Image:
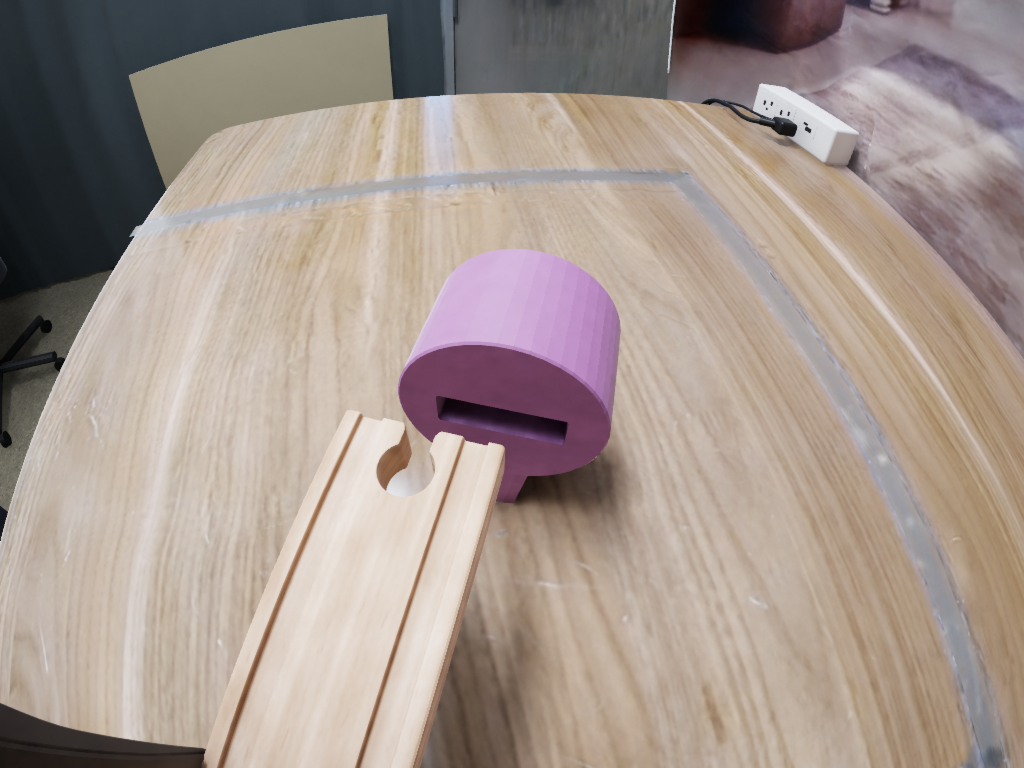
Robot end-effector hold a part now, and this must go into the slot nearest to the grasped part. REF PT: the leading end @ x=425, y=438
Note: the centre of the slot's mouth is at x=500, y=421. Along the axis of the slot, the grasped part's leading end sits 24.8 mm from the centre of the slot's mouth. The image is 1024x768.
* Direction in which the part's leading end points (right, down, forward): [0.23, -0.76, 0.61]

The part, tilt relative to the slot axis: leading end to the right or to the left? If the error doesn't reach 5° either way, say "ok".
ok
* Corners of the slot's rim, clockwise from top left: x=435, y=395, x=569, y=422, x=563, y=445, x=438, y=419

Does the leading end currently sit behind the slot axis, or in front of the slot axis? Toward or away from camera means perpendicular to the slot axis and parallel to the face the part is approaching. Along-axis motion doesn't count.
In front

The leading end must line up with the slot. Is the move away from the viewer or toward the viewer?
Away
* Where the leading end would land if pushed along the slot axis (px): x=454, y=361
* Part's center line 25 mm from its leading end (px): x=389, y=534

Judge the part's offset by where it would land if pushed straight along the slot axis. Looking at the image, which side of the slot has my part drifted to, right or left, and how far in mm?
Left, 17.3 mm

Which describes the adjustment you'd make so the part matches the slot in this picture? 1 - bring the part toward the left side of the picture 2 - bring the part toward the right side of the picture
2

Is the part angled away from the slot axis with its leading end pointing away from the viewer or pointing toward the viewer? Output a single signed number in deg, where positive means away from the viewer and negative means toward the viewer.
-1.0
